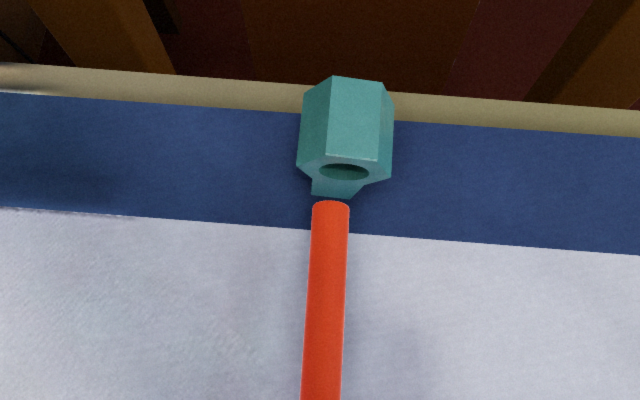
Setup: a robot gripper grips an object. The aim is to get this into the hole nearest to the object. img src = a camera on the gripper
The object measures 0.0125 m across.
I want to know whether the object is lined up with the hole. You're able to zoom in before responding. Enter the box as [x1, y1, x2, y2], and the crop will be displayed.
[220, 80, 480, 340]
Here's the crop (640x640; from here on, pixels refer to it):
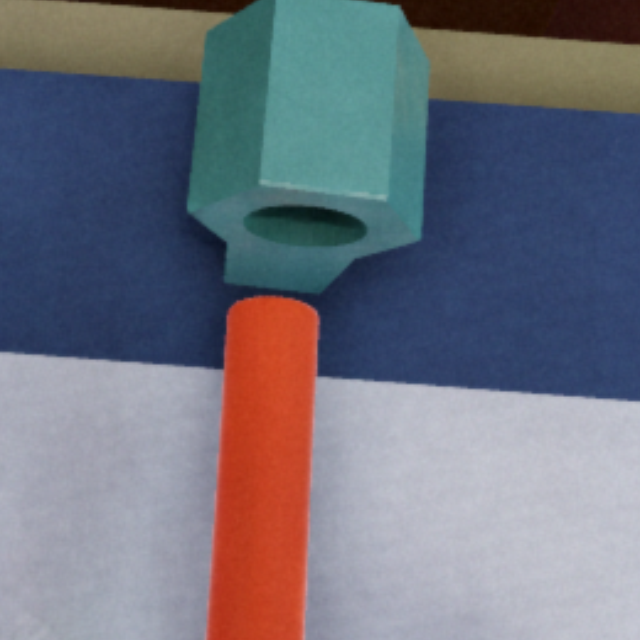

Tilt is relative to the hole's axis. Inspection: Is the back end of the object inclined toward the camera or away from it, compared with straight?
The back end is inclined 5° toward the camera.

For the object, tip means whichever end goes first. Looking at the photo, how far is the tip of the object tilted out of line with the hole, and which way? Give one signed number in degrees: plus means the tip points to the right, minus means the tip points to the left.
-2°

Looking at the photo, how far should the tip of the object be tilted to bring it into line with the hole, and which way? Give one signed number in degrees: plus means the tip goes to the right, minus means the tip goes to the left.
2°

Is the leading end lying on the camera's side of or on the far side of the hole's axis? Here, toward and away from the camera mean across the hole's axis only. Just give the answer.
Far side

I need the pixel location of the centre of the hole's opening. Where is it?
(304, 227)

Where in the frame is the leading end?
(273, 310)

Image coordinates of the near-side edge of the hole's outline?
(307, 205)

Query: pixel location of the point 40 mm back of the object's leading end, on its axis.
(256, 610)

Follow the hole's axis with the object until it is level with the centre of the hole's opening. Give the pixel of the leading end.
(279, 237)

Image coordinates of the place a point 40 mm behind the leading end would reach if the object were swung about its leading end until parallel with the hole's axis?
(248, 610)
